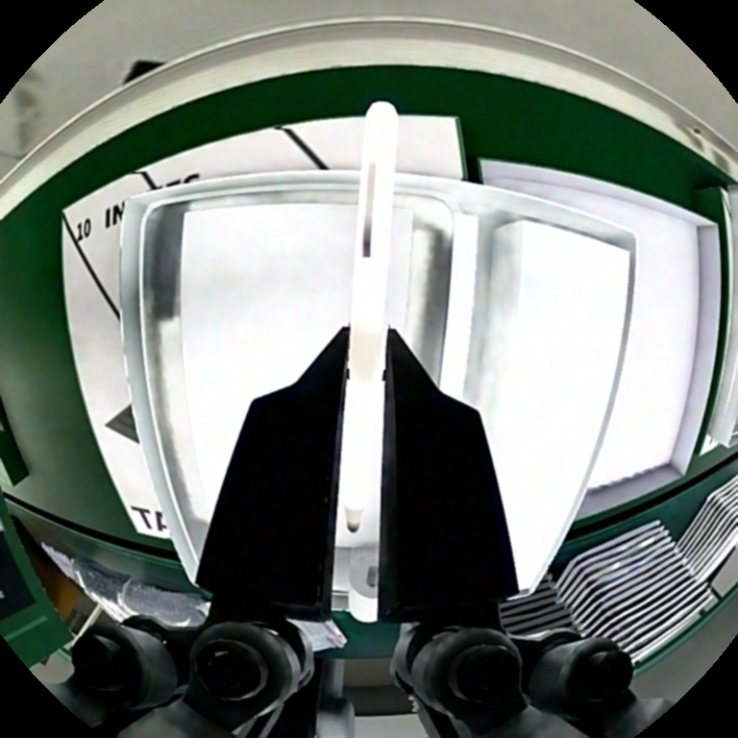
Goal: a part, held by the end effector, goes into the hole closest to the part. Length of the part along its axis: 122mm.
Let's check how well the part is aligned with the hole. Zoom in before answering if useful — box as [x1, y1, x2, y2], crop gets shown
[300, 470, 450, 620]
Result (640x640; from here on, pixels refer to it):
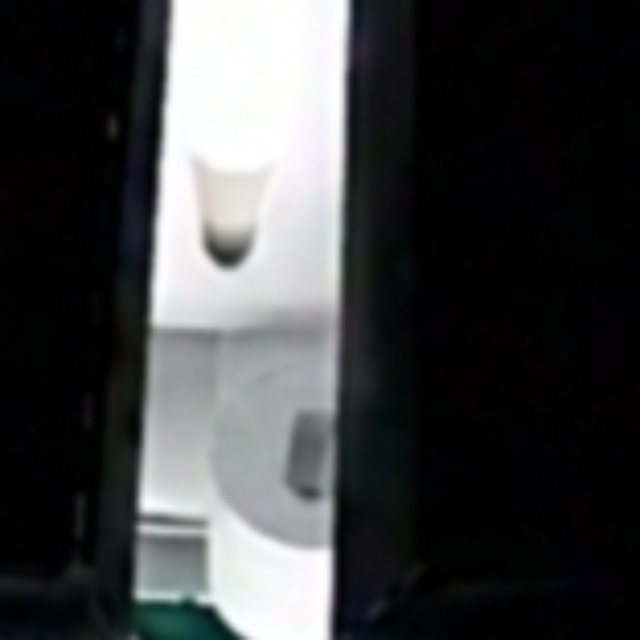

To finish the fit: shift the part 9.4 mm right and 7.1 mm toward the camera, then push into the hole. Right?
Not yet. Tilt the part's back end 15° toward the camera, pivoting on its leading end. Then make that move, and slide it straight in.
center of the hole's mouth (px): (319, 453)
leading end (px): (227, 256)
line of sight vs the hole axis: 20°
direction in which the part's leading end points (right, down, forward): [-0.07, 0.95, 0.32]
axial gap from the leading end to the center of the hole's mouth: 25.1 mm
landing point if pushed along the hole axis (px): (224, 374)
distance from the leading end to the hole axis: 11.8 mm
